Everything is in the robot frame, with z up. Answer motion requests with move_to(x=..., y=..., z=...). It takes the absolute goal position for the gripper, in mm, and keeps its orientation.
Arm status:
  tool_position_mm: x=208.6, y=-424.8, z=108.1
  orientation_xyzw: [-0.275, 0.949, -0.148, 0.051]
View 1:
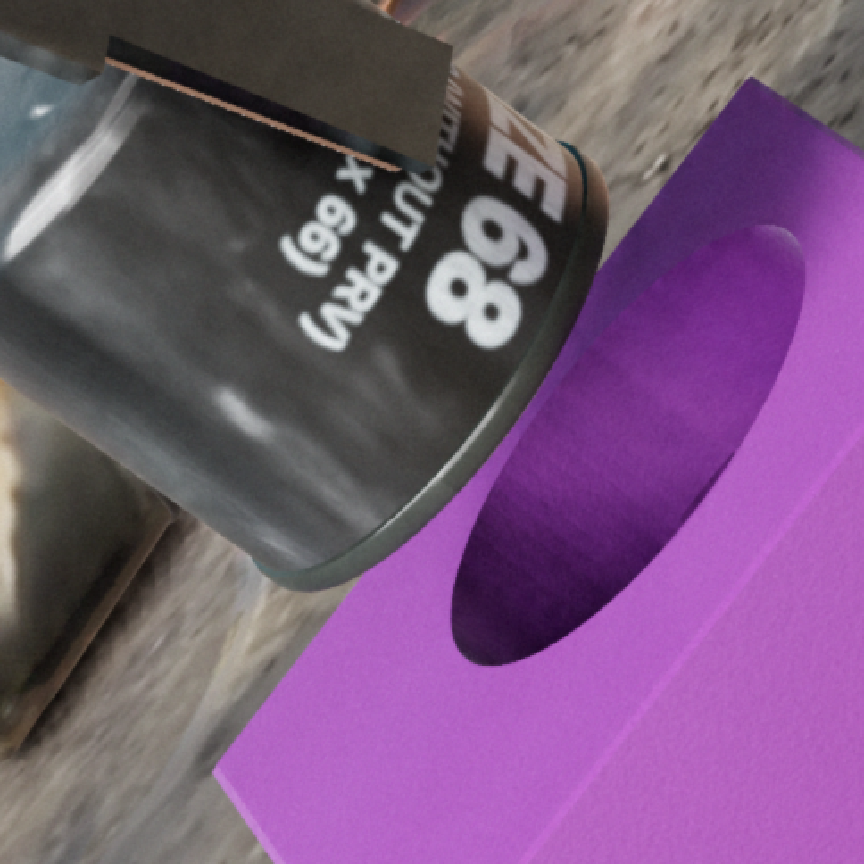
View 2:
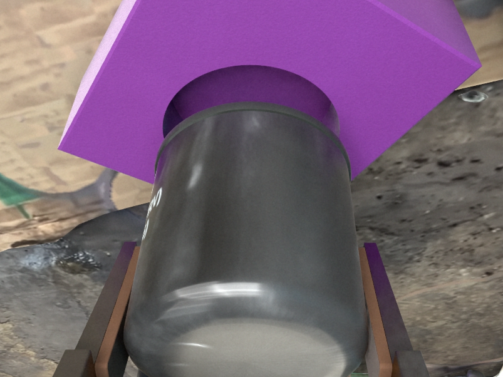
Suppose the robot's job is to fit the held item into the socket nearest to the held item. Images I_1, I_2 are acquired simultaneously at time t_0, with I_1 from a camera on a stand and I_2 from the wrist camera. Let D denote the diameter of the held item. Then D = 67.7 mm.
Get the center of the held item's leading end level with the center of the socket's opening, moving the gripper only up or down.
move_to(x=208.6, y=-424.8, z=81.9)
